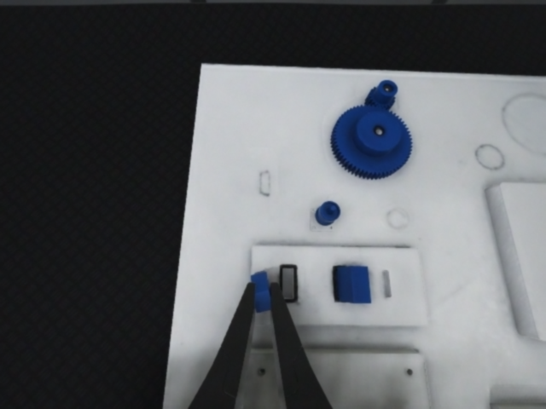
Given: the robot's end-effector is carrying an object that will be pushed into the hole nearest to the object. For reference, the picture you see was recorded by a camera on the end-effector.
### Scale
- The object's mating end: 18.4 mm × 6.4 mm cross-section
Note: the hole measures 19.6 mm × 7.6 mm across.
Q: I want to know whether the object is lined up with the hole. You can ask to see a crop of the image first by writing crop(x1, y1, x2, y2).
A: crop(220, 230, 320, 330)
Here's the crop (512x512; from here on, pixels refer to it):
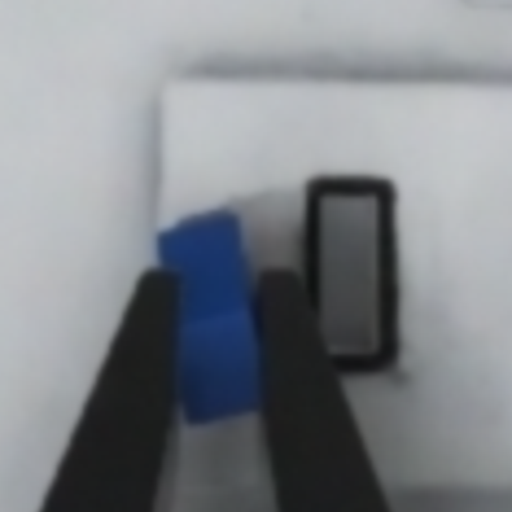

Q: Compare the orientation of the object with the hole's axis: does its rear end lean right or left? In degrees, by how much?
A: Left, 0.4 degrees

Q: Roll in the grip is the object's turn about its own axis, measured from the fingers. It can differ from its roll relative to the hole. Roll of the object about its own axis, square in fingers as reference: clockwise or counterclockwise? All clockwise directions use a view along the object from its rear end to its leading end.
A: Counterclockwise

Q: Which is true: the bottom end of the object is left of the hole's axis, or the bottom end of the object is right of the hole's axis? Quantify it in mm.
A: Left, 16.4 mm

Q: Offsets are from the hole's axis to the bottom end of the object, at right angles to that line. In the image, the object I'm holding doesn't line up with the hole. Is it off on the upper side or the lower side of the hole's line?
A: lower

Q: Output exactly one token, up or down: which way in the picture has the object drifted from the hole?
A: down

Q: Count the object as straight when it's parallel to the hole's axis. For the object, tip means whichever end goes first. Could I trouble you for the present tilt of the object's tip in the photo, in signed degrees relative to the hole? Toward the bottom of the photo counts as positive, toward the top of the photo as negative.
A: -13.6°

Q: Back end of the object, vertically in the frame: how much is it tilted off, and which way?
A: 13.6°, down

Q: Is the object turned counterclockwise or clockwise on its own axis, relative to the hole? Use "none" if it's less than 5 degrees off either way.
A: Counterclockwise

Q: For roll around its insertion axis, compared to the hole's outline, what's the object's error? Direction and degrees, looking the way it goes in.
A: Counterclockwise 15.0°
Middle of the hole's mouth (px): (349, 273)
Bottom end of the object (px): (221, 287)
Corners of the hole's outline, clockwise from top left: (320, 194), (378, 195), (380, 354), (320, 353)
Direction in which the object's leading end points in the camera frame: [-0.03, 0.04, 1.00]
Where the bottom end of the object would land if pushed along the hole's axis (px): (221, 283)
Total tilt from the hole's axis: 13.6 degrees
